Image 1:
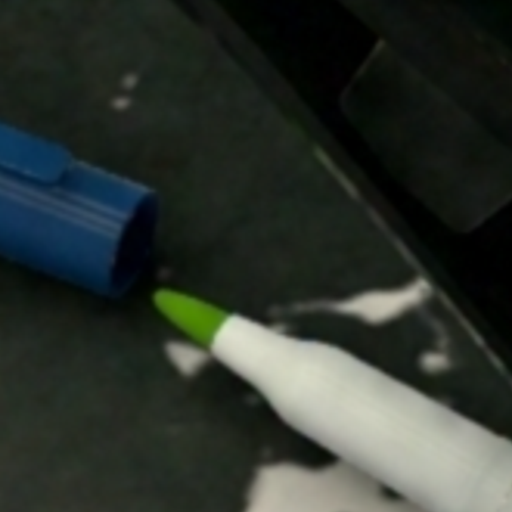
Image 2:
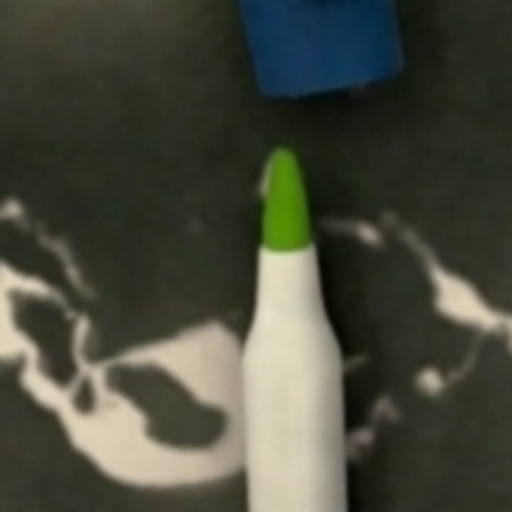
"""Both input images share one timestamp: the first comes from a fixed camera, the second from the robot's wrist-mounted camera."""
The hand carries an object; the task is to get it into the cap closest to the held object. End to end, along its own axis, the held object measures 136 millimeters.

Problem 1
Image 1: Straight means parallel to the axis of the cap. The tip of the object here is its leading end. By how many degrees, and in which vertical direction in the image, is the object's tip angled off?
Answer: 8° up
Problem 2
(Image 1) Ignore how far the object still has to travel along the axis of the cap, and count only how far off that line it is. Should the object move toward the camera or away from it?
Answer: away
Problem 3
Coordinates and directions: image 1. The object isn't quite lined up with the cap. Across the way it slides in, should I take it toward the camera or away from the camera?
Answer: away
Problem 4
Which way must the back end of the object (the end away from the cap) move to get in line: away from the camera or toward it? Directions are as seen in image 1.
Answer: Away from the camera
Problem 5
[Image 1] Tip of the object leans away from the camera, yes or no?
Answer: Yes
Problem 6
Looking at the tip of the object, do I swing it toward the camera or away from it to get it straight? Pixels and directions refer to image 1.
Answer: Toward
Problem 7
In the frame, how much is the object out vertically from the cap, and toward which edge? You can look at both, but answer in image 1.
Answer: 3.6 mm, toward the bottom edge
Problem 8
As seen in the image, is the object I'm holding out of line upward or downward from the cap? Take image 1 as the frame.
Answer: downward
